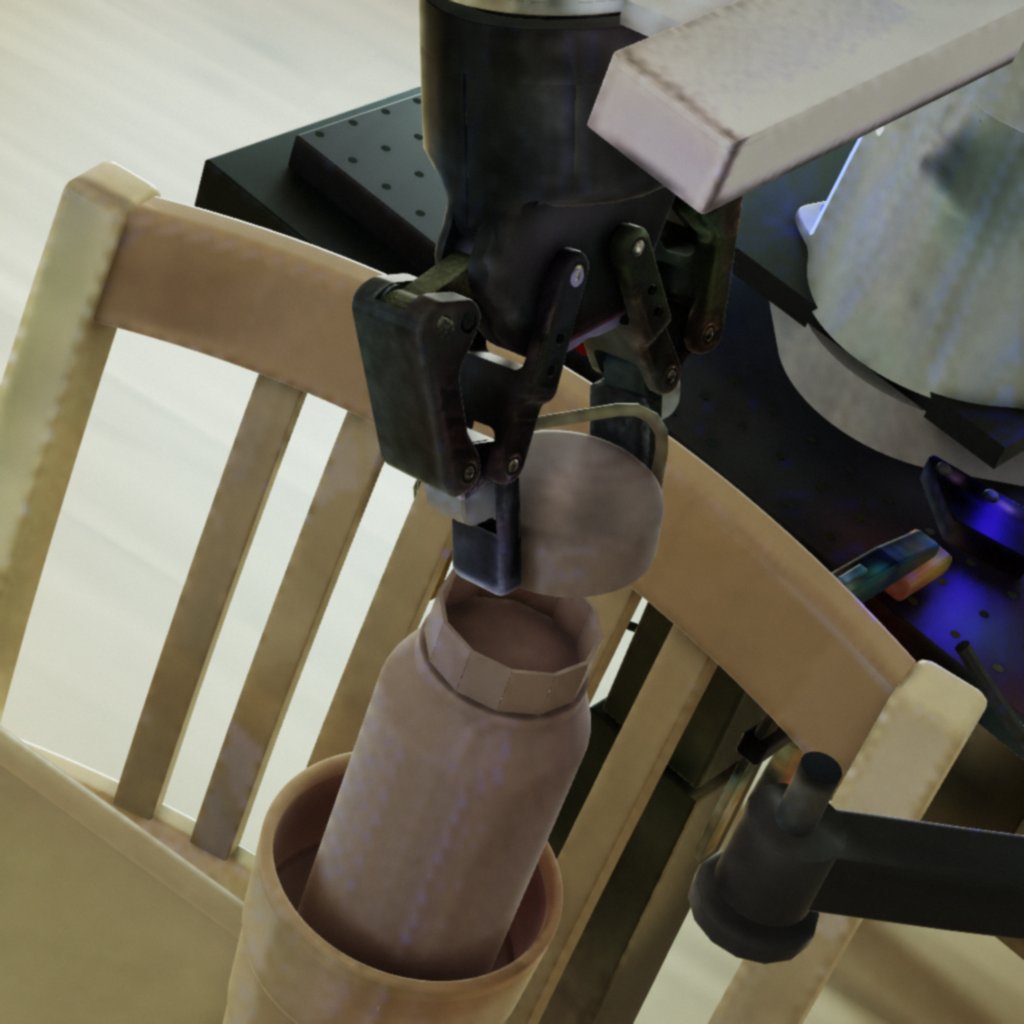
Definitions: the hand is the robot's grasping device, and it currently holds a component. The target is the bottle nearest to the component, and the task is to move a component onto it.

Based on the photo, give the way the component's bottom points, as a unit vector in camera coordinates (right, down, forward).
[-0.11, 0.79, 0.60]
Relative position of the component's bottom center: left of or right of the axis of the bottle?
right
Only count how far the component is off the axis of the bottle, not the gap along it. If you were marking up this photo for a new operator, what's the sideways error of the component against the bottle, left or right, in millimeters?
Right, 2 mm
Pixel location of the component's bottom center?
(558, 535)
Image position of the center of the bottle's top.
(521, 614)
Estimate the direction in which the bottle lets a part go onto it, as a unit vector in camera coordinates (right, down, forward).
[-0.27, 0.73, 0.62]
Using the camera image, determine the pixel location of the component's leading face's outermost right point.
(655, 559)
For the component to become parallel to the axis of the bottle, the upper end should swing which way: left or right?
right
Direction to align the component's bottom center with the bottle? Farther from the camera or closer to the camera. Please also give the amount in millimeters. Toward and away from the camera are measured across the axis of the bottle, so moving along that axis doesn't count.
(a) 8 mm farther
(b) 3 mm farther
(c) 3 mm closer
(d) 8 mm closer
b
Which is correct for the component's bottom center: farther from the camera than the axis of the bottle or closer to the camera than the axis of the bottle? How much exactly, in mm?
closer, 3 mm
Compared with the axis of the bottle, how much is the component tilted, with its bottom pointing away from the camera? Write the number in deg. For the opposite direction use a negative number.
-1
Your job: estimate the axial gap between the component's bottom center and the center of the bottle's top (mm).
37 mm
